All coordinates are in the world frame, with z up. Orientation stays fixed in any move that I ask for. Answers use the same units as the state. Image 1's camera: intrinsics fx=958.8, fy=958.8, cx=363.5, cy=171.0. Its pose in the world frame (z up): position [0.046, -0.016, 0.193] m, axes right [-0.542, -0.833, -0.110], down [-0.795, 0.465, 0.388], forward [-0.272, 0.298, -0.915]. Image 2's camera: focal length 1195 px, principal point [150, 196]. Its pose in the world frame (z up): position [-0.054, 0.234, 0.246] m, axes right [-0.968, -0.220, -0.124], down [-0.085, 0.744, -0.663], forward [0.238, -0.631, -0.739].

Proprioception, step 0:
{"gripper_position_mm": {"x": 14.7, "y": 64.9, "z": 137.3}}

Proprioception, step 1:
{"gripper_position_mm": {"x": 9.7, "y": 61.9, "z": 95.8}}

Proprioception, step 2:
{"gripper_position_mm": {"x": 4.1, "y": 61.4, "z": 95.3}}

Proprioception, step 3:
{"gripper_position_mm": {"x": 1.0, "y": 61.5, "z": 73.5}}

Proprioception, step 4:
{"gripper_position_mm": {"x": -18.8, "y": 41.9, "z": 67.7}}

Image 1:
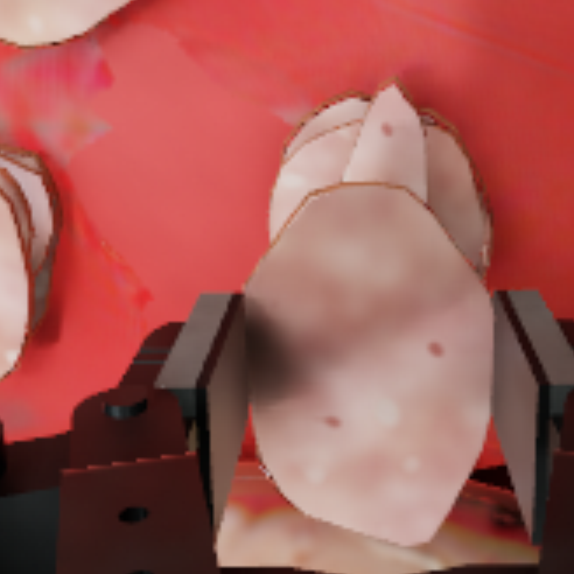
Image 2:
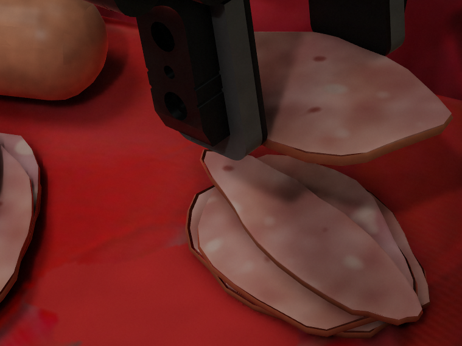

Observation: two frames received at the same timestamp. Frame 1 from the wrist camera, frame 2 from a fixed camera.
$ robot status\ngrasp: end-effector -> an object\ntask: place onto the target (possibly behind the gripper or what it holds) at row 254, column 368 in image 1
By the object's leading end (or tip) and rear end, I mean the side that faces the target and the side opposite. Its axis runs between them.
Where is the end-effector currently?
{"x": -18.8, "y": 41.9, "z": 67.7}
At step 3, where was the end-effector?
{"x": 1.0, "y": 61.5, "z": 73.5}
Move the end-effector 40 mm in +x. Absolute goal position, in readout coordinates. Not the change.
{"x": 21.2, "y": 41.9, "z": 67.7}
